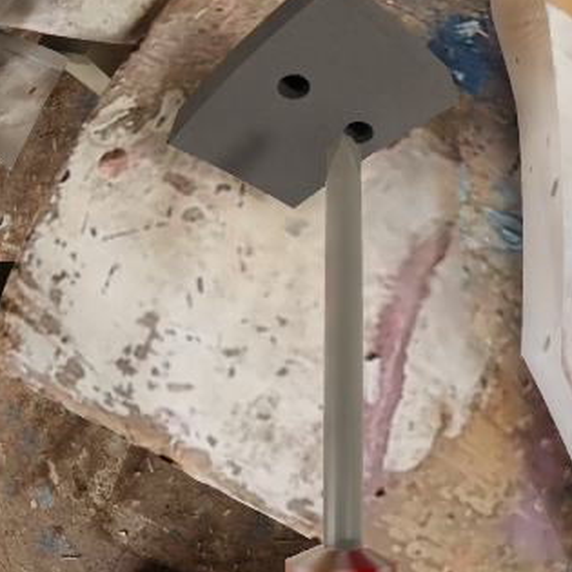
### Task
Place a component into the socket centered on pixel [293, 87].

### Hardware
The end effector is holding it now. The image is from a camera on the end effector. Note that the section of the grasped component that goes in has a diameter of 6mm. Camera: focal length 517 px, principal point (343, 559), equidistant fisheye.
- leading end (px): (343, 136)
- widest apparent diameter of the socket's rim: 33 px
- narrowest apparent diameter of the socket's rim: 24 px
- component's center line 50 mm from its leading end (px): (343, 402)
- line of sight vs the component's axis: 51°
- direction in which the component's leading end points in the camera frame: [0.00, -0.99, -0.14]
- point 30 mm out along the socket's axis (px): (284, 174)
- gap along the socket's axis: 20.4 mm
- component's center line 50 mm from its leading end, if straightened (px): (346, 375)
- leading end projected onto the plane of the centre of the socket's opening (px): (343, 82)
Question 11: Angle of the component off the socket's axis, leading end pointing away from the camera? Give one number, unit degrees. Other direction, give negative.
-15
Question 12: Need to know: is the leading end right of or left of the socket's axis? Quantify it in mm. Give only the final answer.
right, 9.7 mm
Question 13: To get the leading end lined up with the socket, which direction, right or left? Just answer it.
left
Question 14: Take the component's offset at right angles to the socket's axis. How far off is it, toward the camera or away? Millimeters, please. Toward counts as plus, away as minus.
+1.5 mm
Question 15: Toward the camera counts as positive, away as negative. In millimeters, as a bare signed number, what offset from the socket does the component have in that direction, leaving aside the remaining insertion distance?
1.5
